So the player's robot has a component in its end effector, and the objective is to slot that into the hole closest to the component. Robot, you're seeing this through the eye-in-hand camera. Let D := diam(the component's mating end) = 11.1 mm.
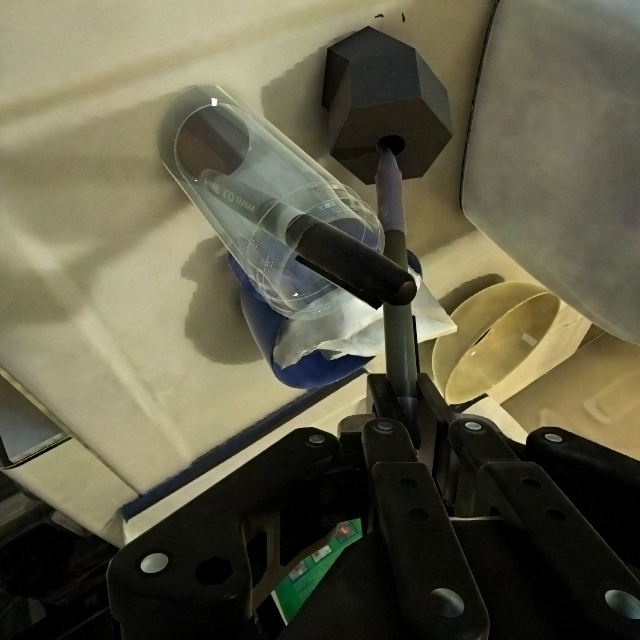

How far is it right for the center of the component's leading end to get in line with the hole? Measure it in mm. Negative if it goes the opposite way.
2
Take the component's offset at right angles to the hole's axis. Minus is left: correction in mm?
2 mm
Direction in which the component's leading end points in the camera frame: [0.02, -0.89, 0.46]
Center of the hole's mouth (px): (390, 146)
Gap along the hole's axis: 2 mm
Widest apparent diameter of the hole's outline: 29 px
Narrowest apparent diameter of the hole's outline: 21 px
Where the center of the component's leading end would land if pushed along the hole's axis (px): (386, 146)
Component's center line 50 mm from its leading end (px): (392, 241)
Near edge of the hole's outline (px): (389, 135)
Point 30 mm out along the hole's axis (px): (395, 200)
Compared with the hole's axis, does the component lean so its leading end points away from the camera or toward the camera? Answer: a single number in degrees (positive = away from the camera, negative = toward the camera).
3
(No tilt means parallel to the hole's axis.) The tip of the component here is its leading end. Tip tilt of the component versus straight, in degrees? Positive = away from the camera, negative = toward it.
+3°
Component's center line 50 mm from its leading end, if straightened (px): (394, 245)
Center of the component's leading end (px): (386, 149)
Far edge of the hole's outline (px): (391, 156)
